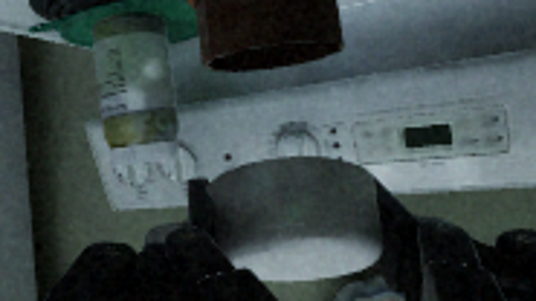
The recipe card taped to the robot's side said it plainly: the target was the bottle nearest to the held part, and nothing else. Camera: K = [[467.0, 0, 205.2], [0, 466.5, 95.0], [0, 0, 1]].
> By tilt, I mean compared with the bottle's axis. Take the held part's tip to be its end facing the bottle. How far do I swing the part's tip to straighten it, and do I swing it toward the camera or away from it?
26.3°, toward the camera
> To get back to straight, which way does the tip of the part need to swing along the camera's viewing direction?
Toward the camera
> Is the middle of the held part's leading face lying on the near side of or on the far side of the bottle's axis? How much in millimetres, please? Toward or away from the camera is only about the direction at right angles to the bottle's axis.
Can't tell exactly from this view: somewhere between 17 mm to the near side and 6 mm to the far side. I'd look again from closer, or from another side.
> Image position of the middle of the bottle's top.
(272, 58)
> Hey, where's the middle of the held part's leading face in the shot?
(287, 190)
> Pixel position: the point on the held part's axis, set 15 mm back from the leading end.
(293, 236)
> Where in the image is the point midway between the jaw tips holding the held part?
(278, 196)
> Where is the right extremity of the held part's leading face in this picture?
(373, 182)
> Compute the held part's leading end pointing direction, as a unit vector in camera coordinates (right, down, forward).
[-0.02, -0.84, 0.53]
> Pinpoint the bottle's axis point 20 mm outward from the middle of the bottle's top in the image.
(280, 117)
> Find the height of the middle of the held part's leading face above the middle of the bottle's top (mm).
44
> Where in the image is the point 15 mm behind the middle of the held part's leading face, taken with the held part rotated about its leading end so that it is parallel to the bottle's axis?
(293, 237)
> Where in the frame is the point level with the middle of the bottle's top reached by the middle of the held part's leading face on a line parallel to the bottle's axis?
(271, 58)
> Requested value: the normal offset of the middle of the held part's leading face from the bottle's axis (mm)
1
